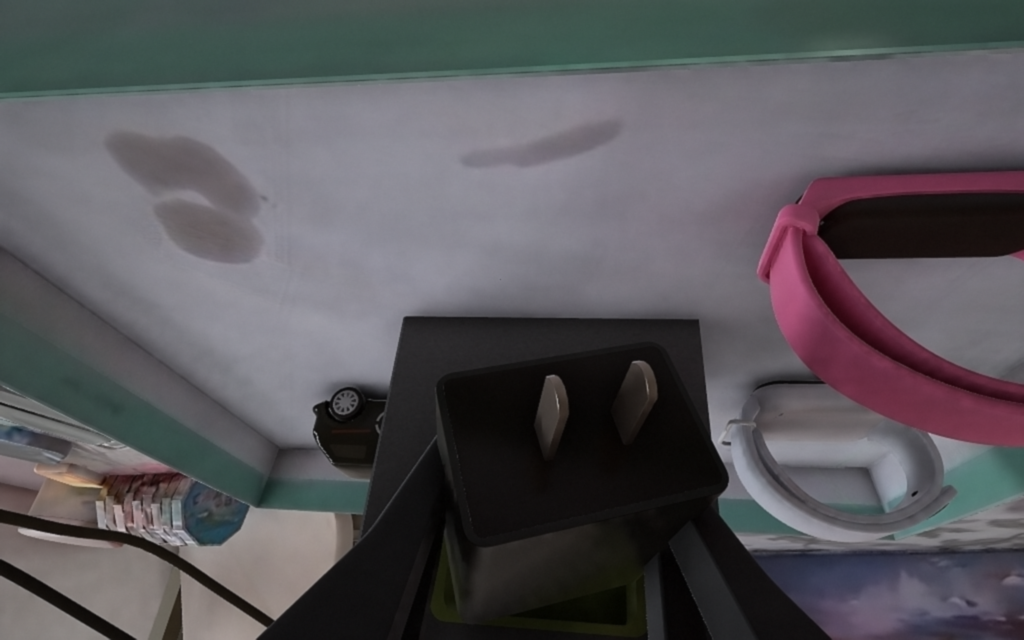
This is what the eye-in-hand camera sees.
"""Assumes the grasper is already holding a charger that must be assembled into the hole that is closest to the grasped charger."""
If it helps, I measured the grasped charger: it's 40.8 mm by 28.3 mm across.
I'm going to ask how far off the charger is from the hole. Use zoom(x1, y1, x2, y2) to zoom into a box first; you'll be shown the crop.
zoom(330, 210, 760, 640)
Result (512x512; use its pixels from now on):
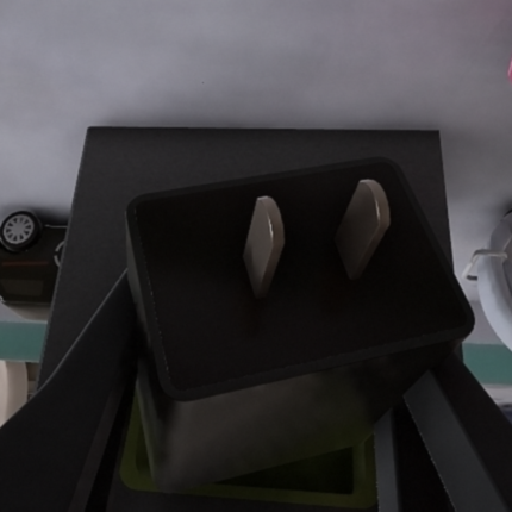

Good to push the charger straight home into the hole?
No. Tilt the charger's rear end 11° left and 7° down in the image, pivoting on its leading end. Roll it 19° clockwise, as seen from its rear end. Then push it straight in.

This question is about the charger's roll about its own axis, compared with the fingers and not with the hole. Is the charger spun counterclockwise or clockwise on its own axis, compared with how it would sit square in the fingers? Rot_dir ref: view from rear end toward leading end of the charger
counterclockwise

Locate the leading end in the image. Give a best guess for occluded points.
(246, 389)

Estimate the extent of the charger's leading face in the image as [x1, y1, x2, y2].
[127, 299, 373, 498]

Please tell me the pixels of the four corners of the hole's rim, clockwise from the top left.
(153, 314), (360, 325), (366, 496), (132, 477)

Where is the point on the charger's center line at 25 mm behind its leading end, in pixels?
(266, 339)

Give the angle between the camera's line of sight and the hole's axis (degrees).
10

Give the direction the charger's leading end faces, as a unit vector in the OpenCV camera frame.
[-0.09, 0.62, 0.78]

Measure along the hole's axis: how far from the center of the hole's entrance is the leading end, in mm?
Hard to tell when looking along the axis: probably 0 to 12 mm. A side view would help.

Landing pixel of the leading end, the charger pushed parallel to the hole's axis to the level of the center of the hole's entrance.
(249, 396)

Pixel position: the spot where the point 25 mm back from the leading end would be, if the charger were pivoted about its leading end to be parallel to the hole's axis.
(237, 358)

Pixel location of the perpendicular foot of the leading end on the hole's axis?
(249, 391)

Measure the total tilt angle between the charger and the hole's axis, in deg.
13
